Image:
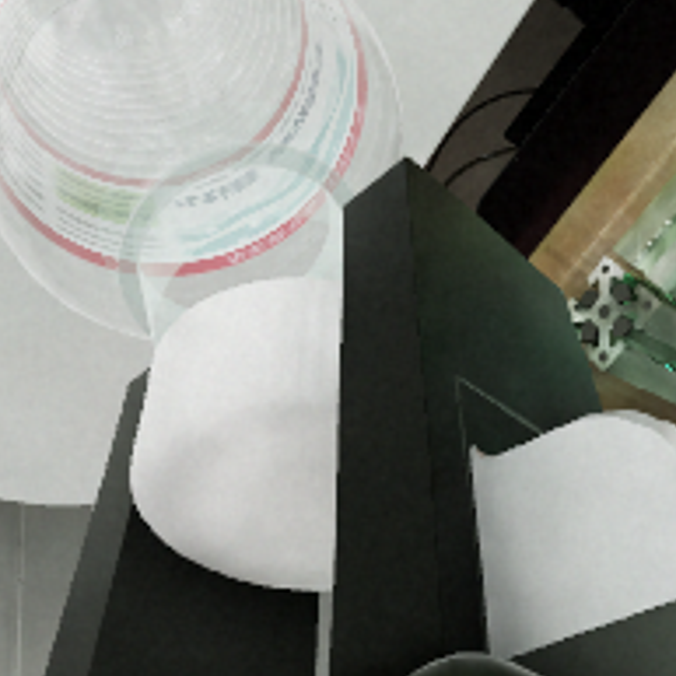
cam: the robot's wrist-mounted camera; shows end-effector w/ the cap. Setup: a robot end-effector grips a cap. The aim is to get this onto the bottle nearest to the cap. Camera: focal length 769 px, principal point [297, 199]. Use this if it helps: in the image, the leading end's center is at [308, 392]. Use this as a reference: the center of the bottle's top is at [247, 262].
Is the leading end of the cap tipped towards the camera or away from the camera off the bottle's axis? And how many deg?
3 degrees towards

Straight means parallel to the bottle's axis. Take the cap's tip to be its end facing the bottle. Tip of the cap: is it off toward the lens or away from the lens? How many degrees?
Toward the lens, 3°

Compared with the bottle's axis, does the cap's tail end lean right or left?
Left

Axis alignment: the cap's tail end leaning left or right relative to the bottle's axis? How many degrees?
20 degrees left

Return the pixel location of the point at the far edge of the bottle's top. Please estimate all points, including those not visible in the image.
[284, 351]

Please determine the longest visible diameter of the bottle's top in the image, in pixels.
254

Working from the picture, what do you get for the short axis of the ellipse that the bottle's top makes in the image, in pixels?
206

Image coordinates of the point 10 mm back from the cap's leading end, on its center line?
[302, 496]

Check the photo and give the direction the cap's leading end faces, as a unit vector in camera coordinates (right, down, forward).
[0.05, -0.61, 0.79]

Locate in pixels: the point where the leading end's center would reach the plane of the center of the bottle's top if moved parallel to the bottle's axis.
[252, 258]
